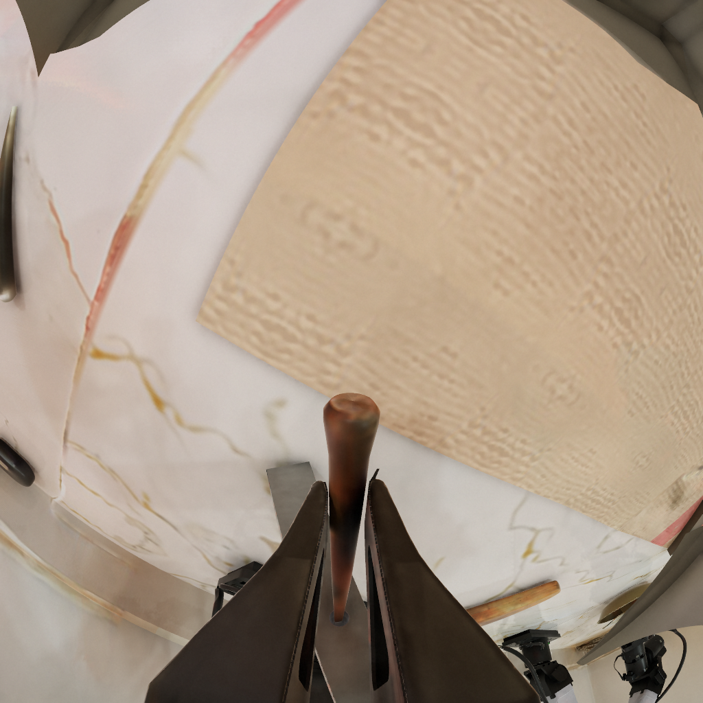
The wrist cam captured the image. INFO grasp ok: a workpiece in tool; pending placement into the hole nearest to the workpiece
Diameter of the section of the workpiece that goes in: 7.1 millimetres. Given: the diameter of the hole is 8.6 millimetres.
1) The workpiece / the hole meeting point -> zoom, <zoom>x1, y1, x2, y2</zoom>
<zoom>290, 560, 390, 660</zoom>
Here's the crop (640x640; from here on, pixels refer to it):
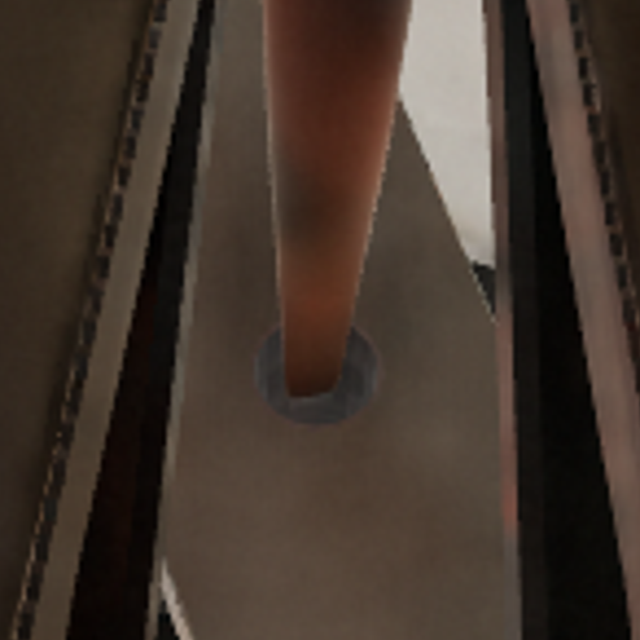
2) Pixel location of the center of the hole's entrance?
(316, 371)
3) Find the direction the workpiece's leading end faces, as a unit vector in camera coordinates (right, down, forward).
[-0.06, 0.95, 0.30]
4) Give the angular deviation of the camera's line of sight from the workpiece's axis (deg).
27.4
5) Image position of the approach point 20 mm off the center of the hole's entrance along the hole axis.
(321, 287)
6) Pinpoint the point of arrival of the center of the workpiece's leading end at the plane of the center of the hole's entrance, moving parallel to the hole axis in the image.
(311, 398)
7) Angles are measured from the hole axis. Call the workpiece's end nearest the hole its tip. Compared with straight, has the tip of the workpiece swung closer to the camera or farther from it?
closer
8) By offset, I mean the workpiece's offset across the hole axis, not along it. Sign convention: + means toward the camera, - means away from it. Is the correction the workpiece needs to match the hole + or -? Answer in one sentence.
The correction is -.
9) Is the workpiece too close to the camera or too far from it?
Too close
